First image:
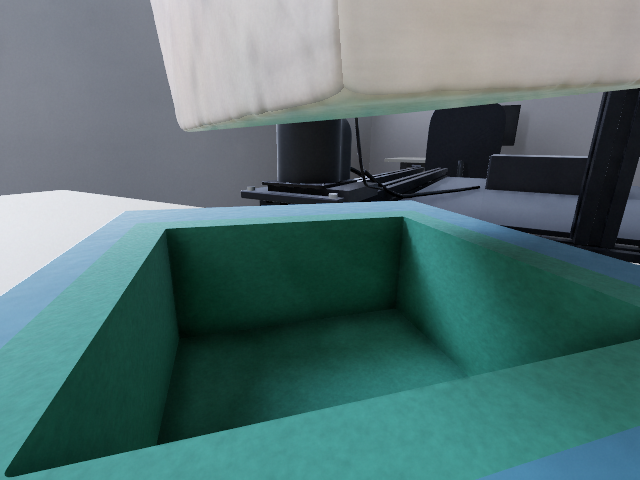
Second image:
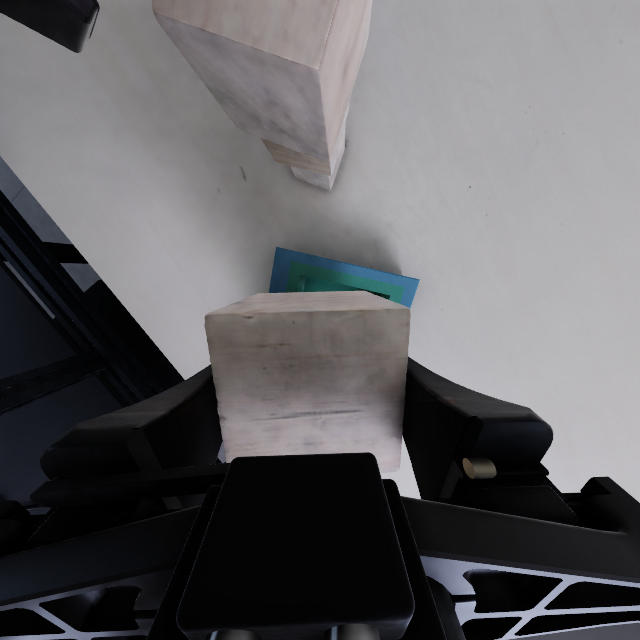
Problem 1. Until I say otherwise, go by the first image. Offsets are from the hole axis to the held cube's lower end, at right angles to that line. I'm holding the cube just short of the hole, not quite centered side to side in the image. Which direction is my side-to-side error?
Rightward.
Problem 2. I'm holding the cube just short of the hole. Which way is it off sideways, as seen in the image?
Right.
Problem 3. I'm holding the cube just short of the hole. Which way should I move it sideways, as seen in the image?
Left.
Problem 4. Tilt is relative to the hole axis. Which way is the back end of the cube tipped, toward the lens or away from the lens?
Toward the lens
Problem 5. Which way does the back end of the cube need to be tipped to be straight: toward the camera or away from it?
The back end needs to be tipped away from the camera.
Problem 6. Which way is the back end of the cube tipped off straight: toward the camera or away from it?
The back end is tipped toward the camera.
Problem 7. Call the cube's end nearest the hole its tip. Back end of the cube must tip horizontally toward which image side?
Right
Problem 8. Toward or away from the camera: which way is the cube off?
Away from the camera
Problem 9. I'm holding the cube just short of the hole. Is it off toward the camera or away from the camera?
It's off away from the camera.
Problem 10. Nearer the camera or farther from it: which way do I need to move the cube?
Nearer the camera.
